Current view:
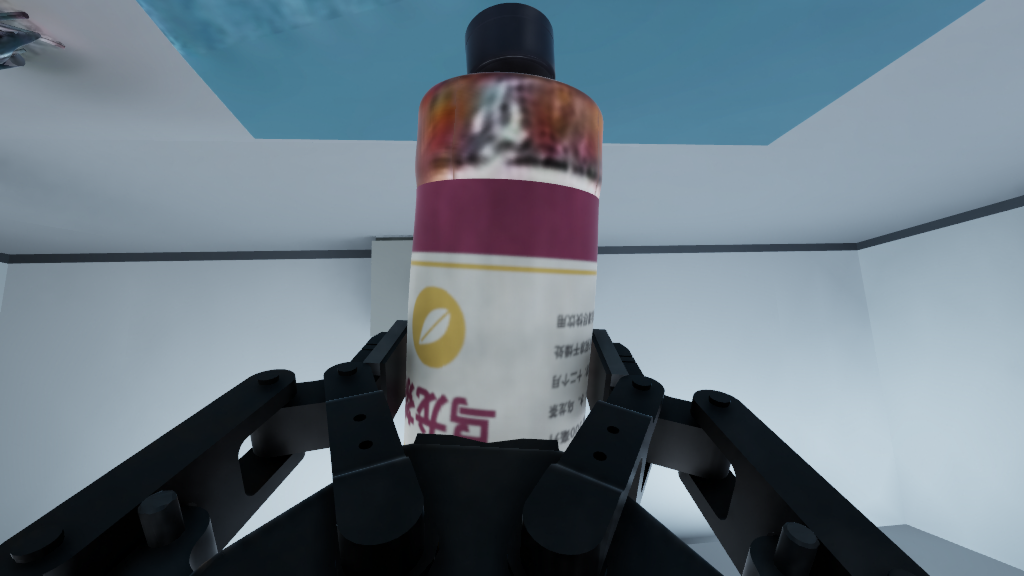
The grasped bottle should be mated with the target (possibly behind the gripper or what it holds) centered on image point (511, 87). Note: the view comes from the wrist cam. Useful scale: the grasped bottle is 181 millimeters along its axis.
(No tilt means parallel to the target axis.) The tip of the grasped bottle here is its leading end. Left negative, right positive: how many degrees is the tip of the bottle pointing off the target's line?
6°
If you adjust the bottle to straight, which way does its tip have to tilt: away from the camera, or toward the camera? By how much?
Away from the camera, 12 degrees
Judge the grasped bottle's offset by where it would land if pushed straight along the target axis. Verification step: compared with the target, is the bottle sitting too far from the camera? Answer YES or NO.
YES
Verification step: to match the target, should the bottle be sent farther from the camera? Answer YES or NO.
NO
